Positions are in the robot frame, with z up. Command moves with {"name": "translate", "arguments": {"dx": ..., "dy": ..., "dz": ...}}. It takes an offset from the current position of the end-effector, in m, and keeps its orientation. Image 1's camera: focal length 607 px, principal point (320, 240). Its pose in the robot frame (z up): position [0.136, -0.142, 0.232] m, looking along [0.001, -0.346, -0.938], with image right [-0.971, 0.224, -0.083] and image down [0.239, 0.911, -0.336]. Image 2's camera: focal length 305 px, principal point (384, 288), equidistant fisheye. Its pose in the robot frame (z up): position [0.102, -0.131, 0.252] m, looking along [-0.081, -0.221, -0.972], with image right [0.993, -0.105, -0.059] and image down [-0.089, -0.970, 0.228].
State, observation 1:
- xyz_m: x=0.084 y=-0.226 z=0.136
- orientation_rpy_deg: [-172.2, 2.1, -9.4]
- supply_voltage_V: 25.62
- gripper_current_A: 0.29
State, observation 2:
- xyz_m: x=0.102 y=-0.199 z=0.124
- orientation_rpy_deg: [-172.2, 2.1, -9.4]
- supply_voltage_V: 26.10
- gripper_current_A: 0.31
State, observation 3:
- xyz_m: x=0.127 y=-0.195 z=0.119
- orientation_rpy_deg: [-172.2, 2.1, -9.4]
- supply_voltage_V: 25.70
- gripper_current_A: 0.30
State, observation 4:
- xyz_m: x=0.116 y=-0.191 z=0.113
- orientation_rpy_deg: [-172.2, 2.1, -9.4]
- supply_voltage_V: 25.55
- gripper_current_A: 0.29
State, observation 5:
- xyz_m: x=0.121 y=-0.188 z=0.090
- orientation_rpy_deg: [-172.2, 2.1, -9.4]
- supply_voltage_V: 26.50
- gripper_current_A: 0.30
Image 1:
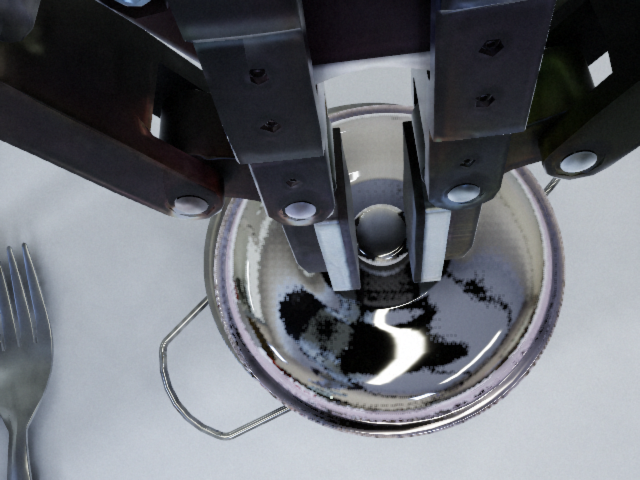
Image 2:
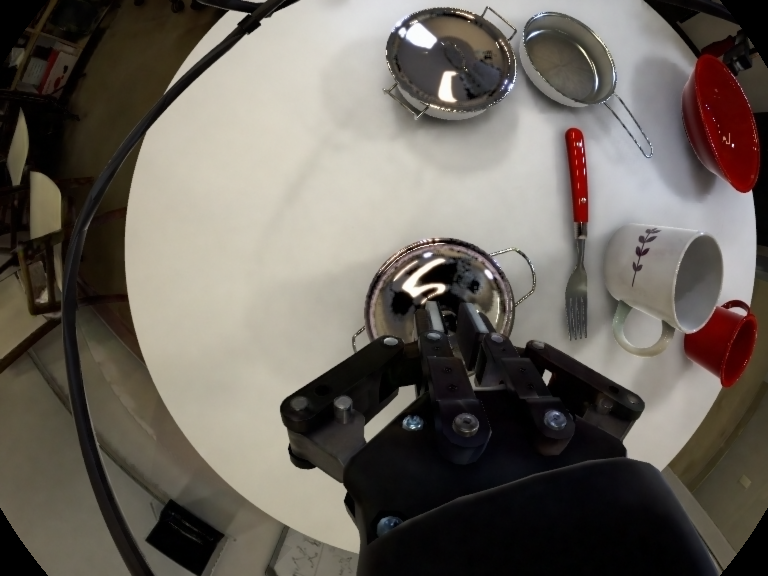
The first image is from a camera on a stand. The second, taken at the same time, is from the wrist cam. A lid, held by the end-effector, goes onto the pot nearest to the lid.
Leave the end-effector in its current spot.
{"name": "translate", "arguments": {"dx": 0.000, "dy": 0.000, "dz": 0.000}}
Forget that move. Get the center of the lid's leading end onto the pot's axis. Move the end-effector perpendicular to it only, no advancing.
{"name": "translate", "arguments": {"dx": 0.003, "dy": -0.004, "dz": 0.000}}
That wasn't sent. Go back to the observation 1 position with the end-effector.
{"name": "translate", "arguments": {"dx": -0.037, "dy": -0.038, "dz": 0.046}}
